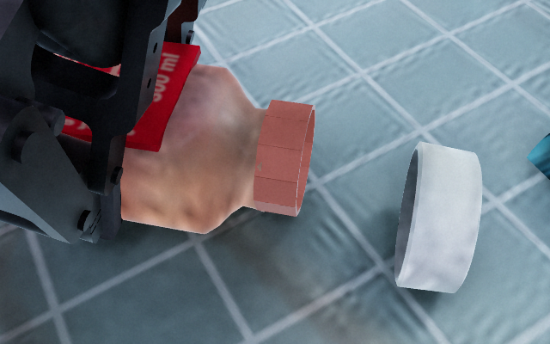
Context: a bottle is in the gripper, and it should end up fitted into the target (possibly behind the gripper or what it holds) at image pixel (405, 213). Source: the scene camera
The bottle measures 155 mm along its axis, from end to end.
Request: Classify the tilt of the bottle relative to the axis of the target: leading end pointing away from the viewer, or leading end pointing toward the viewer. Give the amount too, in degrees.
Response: 1° away
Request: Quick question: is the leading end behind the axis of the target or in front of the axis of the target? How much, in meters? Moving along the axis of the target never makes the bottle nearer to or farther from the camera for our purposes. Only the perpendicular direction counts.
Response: Can't tell exactly from this view: somewhere between 0.0080 m behind and 0.0190 m behind. A closer look or another angle would help.
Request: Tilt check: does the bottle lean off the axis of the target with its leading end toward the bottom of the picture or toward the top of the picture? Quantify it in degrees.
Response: 0°
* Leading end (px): (306, 160)
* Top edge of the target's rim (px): (415, 148)
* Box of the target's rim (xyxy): [395, 148, 418, 278]
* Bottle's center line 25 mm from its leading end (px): (231, 148)
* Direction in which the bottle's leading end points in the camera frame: [0.98, 0.16, -0.15]
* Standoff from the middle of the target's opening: 0.0320 m
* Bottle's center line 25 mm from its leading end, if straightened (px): (231, 149)
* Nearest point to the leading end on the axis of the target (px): (297, 195)
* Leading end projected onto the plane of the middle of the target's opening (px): (408, 175)
